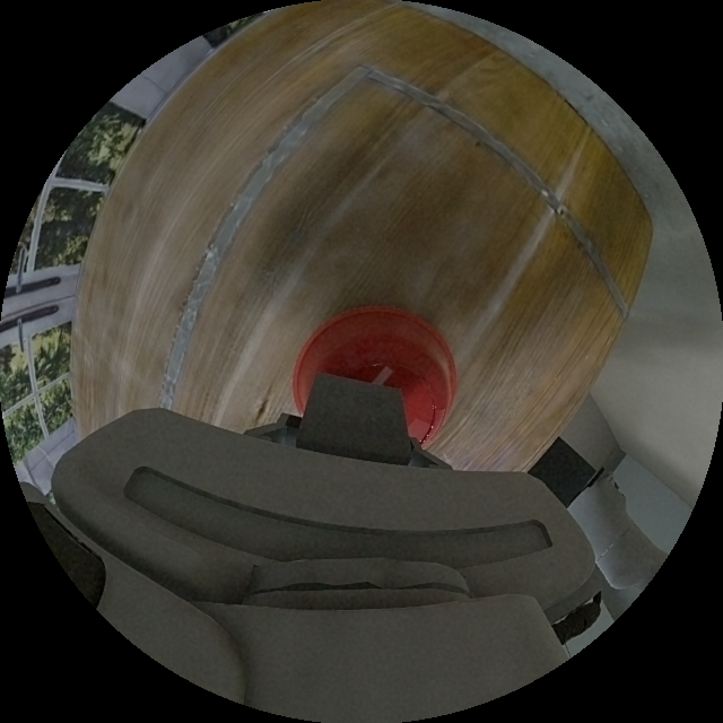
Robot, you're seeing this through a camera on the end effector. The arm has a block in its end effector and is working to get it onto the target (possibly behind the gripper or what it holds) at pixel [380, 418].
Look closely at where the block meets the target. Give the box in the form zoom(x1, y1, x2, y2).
zoom(230, 240, 460, 470)
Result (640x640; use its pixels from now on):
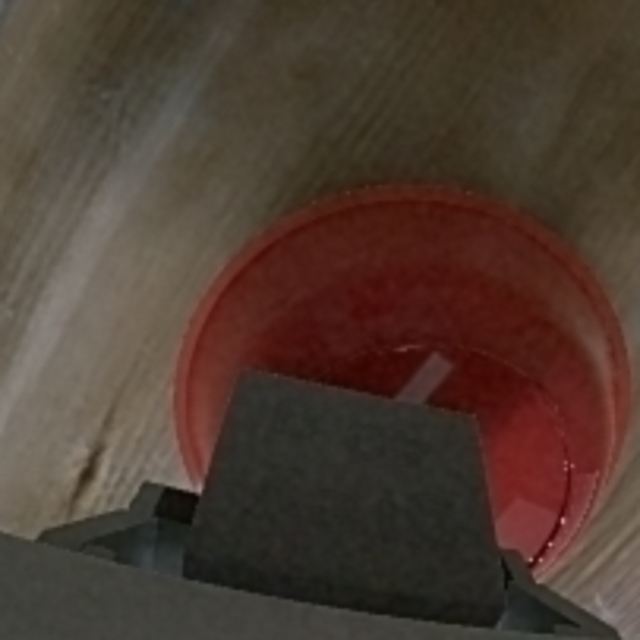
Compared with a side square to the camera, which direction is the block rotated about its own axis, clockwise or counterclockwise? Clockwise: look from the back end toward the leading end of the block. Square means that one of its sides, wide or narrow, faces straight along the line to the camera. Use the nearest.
Clockwise
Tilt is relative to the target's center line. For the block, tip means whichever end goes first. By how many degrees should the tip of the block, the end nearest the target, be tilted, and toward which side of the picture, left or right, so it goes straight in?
3° to the left
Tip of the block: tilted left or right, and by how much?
Right by 3°
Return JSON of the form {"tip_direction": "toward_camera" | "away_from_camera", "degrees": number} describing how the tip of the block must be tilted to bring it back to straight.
{"tip_direction": "away_from_camera", "degrees": 14}
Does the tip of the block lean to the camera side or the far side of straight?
It leans to the camera side, by 14°.
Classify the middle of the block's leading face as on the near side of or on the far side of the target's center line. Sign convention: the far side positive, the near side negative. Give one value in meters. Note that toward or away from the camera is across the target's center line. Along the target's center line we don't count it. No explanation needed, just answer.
-0.0199
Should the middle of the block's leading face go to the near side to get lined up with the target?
No
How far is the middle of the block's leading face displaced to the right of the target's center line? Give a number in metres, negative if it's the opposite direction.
-0.0214
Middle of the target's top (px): (419, 496)
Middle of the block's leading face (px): (334, 478)
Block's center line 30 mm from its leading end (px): (326, 575)
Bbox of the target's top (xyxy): [295, 381, 539, 593]
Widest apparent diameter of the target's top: 246 px
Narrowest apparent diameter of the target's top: 210 px
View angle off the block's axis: 43°
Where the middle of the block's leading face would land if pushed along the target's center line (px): (337, 438)
